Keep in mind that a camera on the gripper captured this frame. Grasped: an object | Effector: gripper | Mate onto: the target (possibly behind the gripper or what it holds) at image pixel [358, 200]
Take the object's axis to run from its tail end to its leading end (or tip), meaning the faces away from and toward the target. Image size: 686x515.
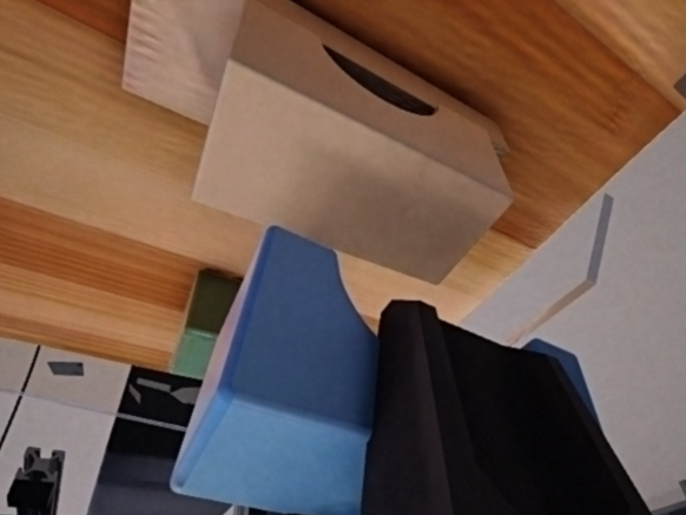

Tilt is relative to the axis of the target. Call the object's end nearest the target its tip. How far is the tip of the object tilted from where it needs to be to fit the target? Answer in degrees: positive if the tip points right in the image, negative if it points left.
+5°

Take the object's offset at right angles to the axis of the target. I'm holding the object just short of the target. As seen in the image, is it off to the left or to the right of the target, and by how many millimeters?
To the right, 5.3 mm

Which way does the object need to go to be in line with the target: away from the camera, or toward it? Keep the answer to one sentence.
It needs to go toward the camera.

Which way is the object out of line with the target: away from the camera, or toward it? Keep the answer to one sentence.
It is out of line away from the camera.

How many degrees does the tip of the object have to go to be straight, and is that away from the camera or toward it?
3°, toward the camera

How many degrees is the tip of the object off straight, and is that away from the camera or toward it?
3°, away from the camera
